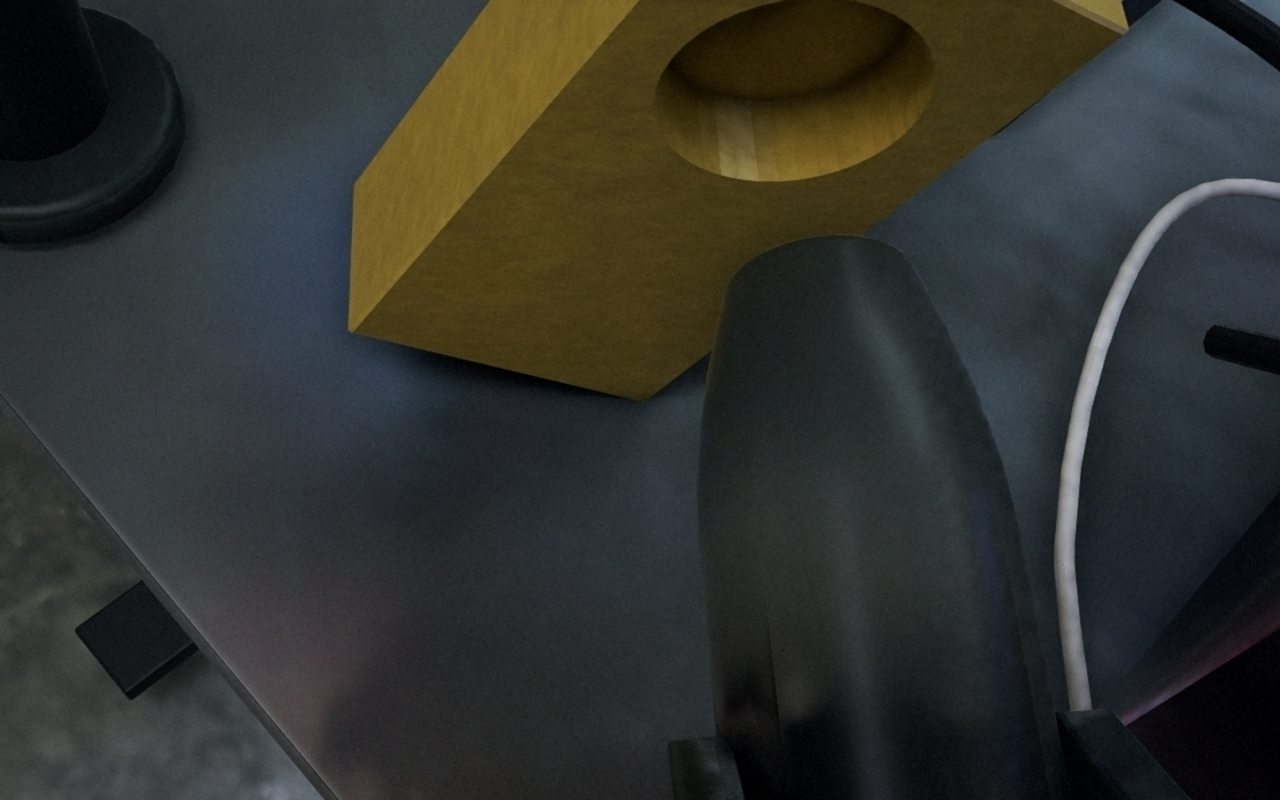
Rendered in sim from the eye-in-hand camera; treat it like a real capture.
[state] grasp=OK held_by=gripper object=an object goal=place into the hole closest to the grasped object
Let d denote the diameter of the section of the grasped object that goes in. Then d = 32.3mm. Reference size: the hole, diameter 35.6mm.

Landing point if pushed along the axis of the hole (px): [804, 183]
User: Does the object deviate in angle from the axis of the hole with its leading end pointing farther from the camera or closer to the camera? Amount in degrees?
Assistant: 4 degrees closer
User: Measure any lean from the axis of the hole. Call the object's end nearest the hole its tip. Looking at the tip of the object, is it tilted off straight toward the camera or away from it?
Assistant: Toward
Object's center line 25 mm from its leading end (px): [842, 449]
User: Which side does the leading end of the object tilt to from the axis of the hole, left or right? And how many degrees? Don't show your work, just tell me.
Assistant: 0 degrees
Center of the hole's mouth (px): [793, 97]
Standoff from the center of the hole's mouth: 15.1 mm
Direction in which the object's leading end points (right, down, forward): [-0.08, -0.91, 0.40]
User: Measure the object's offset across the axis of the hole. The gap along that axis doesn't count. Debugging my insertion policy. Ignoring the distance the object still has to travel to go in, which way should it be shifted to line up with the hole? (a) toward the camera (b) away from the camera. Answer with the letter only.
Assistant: a
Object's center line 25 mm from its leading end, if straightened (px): [840, 444]
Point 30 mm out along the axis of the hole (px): [821, 301]
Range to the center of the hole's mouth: 18.4 cm
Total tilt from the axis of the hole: 4 degrees
